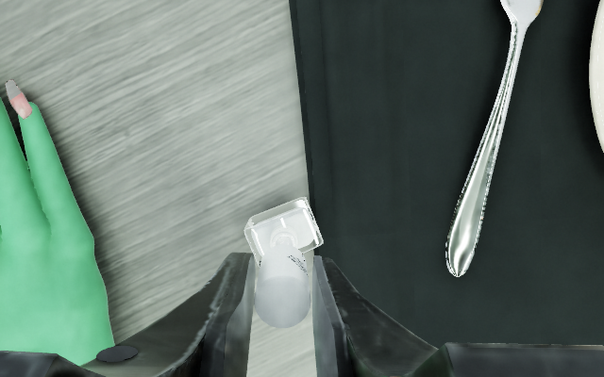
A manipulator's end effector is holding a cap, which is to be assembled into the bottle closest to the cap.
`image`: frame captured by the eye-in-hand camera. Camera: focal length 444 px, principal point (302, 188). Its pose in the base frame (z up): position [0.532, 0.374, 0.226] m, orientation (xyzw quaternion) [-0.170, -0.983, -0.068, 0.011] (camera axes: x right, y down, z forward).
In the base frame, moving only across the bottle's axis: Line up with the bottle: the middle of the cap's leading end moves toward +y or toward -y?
+y
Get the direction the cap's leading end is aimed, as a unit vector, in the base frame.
[-0.02, -0.02, -1.00]
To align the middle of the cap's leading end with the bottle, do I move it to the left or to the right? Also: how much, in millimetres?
0.0 mm
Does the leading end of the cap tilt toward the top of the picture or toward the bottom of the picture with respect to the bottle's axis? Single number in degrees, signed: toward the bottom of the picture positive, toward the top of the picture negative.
-1.4
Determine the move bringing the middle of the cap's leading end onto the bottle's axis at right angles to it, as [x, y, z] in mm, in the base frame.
[0.6, 1.9, 0.0]
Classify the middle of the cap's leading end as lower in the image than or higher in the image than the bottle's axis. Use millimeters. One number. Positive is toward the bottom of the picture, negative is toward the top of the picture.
-2.0
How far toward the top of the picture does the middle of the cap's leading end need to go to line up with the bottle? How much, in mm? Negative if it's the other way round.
-2.0
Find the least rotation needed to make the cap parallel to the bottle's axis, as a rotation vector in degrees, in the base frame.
[1, -1, 0]
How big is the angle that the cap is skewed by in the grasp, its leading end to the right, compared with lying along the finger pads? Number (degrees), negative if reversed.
-1.5
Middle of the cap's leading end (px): (284, 244)
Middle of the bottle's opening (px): (284, 244)
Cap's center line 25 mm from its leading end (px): (283, 264)
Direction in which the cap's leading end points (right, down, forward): [-0.03, -0.15, 0.99]
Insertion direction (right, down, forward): [-0.05, -0.13, 0.99]
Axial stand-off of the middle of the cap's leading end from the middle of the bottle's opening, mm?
Can't tell exactly from nearly end-on: probably 1 to 21 mm. A look from the side would settle it.
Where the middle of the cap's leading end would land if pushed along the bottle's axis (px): (284, 240)
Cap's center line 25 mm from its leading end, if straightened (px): (284, 262)
